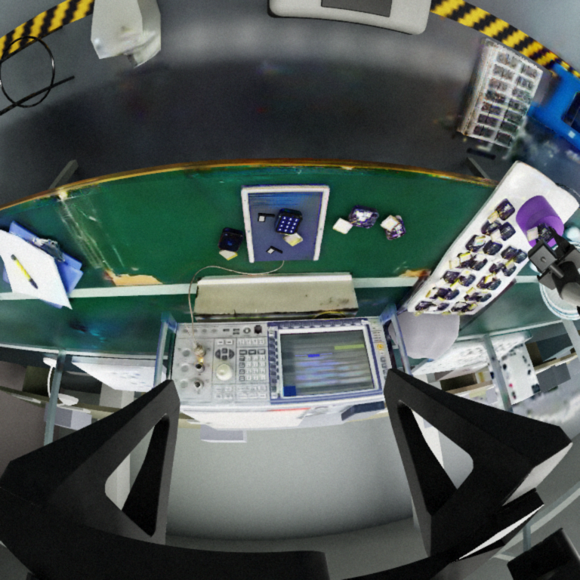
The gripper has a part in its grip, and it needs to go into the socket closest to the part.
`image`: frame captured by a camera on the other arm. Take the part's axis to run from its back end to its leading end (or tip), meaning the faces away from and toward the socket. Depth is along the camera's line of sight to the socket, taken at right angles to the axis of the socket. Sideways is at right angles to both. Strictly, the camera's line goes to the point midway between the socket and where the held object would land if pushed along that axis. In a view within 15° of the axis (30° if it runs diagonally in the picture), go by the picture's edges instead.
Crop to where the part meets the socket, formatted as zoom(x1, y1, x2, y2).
zoom(480, 200, 580, 300)
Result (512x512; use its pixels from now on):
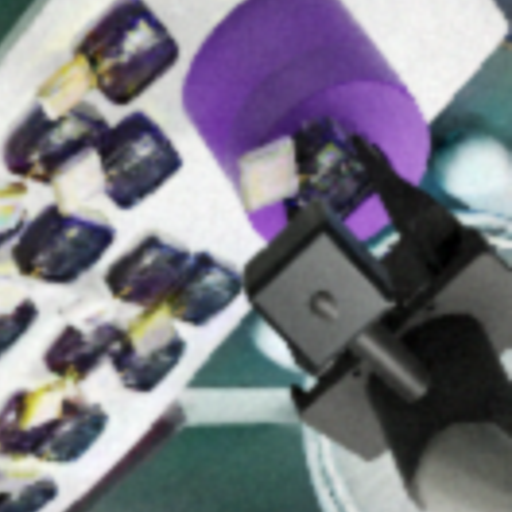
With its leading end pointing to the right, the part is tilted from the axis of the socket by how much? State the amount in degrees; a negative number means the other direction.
-1
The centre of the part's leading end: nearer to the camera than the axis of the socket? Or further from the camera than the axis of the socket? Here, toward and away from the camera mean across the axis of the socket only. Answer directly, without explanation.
Nearer
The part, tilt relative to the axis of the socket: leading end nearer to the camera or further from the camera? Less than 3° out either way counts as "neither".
Nearer
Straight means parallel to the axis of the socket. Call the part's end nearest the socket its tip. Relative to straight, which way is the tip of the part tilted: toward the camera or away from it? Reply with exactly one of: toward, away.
toward
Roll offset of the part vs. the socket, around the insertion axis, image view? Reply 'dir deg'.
ccw 4
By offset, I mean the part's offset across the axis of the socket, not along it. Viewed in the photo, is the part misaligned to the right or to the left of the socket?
Left
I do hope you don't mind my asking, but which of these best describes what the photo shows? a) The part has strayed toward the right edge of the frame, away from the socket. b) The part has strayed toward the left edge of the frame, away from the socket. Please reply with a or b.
b
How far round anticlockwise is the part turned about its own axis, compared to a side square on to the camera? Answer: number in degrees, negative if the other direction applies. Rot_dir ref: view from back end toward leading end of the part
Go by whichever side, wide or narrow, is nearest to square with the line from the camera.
15
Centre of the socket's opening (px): (339, 172)
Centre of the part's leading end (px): (317, 161)
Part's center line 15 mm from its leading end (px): (332, 187)
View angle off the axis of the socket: 49°
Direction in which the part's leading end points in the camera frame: [0.13, -0.80, 0.59]
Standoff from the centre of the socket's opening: 2 mm
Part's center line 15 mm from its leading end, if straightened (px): (330, 186)
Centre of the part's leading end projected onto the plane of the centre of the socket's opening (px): (315, 158)
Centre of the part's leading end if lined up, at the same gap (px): (341, 175)
